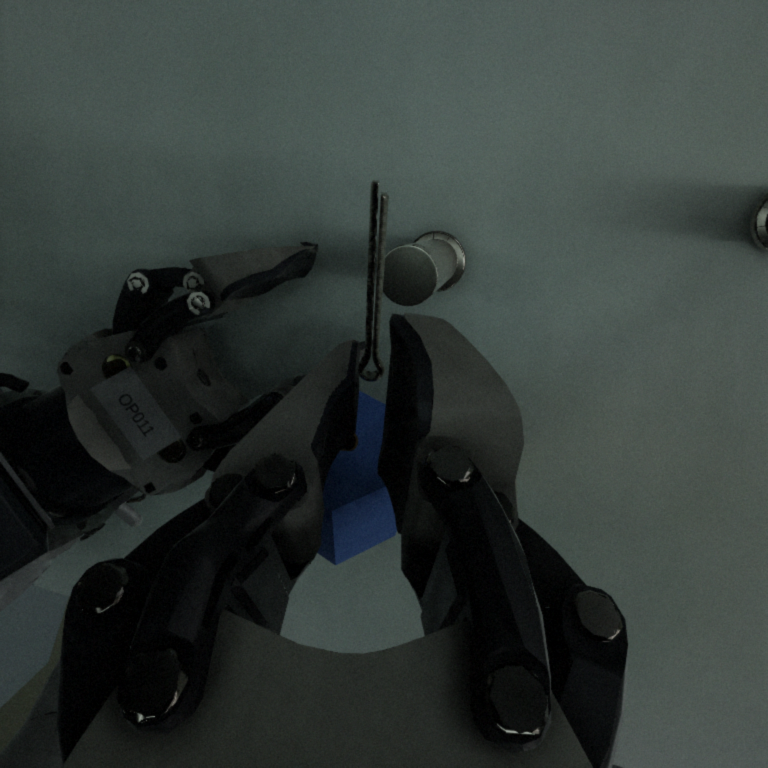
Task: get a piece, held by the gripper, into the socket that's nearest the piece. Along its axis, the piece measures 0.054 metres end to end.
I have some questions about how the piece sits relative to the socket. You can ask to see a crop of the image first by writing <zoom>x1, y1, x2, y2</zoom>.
<zoom>280, 240, 510, 470</zoom>
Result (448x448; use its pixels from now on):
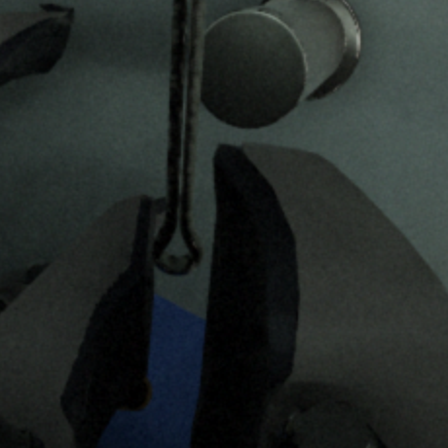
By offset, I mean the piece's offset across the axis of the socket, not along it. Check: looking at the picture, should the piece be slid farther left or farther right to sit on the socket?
Farther left
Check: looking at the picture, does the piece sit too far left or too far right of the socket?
Too far right
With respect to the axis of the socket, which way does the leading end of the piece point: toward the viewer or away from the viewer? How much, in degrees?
12° toward
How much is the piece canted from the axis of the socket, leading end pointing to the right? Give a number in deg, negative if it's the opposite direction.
-1
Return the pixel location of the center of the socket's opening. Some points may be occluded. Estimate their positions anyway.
[116, 390]
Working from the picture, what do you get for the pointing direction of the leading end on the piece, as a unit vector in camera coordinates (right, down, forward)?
[-0.06, 0.79, 0.60]
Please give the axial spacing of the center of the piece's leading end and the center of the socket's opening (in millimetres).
31.9
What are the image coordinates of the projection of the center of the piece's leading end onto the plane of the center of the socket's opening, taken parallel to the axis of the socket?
[170, 391]
